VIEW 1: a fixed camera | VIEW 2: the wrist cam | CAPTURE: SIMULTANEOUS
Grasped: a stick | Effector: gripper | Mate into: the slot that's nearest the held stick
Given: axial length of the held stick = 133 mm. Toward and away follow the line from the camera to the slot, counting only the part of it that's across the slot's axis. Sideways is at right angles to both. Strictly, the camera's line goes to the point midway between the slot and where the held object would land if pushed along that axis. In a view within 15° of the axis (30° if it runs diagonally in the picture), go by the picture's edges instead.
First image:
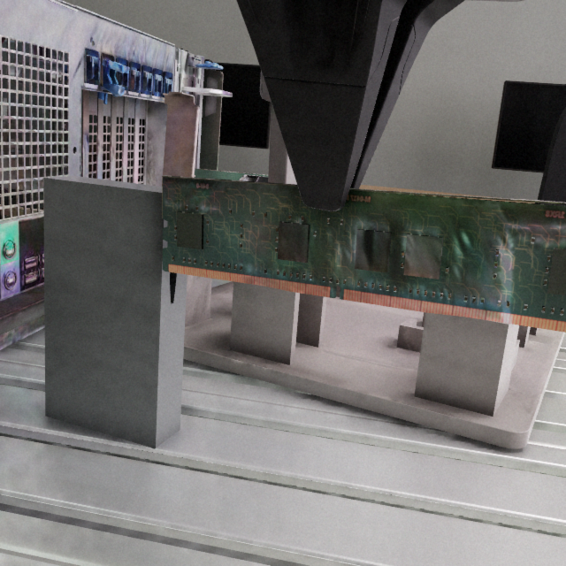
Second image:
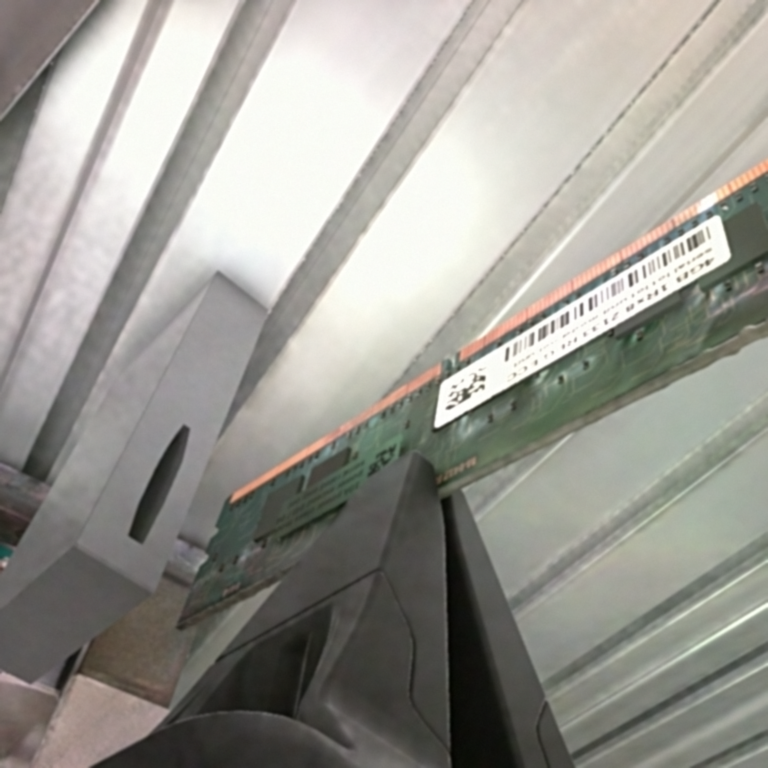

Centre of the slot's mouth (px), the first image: (174, 259)
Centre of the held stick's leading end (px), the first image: (163, 223)
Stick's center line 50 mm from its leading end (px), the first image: (305, 239)
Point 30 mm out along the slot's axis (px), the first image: (252, 272)
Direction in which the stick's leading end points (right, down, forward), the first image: [-0.90, -0.13, 0.42]
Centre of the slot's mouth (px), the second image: (162, 479)
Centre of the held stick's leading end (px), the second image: (204, 560)
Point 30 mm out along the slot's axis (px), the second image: (250, 402)
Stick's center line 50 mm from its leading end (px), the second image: (392, 452)
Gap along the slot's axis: 0.004 m
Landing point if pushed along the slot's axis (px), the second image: (194, 567)
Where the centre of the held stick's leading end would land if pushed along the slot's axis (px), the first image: (154, 222)
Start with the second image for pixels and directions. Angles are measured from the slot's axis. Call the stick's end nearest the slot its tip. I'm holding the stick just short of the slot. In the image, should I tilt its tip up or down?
Down
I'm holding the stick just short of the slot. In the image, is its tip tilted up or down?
Up
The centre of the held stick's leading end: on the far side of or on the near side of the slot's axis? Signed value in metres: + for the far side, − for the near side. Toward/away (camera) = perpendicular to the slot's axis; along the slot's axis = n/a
-0.008
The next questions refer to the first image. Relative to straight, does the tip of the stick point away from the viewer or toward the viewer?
away
